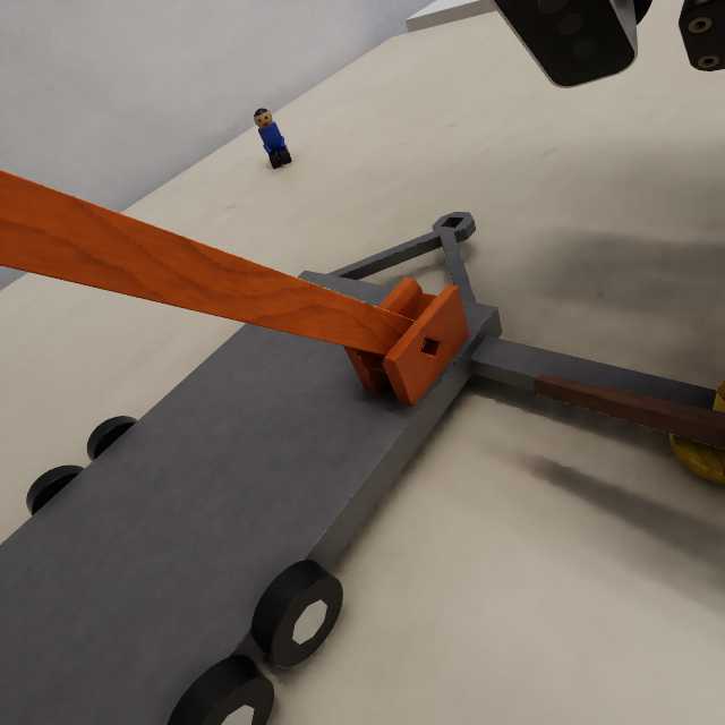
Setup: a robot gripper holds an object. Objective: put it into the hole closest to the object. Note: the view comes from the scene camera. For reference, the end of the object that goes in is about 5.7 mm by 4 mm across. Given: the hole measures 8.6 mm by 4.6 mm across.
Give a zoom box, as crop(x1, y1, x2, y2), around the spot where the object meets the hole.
crop(340, 190, 690, 540)
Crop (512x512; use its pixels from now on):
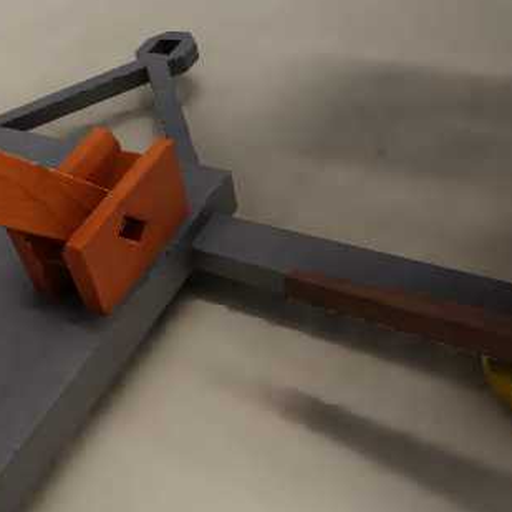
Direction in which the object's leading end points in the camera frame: [-0.67, -0.20, 0.71]
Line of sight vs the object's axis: 65 degrees
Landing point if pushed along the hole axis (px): (133, 237)
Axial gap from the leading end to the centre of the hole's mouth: 0.032 m
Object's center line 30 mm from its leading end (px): (492, 333)
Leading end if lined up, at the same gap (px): (291, 272)
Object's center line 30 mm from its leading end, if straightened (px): (493, 341)
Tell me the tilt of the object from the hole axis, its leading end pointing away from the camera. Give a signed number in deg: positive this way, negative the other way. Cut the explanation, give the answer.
7
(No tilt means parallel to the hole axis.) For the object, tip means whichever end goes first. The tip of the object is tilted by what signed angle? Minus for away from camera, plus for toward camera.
-7°
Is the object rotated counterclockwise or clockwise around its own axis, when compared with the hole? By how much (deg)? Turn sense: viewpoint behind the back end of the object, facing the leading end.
Counterclockwise, 23 degrees
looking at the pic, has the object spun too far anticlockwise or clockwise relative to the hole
anticlockwise
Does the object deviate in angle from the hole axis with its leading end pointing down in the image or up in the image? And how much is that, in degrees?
Down, 2 degrees
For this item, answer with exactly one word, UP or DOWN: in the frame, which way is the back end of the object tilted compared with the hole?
UP
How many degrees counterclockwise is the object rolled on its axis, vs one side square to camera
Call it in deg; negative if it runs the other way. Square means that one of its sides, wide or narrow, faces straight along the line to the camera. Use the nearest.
22
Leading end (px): (289, 282)
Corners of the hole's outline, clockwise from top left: (126, 213), (148, 220), (141, 243), (119, 237)
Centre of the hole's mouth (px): (134, 229)
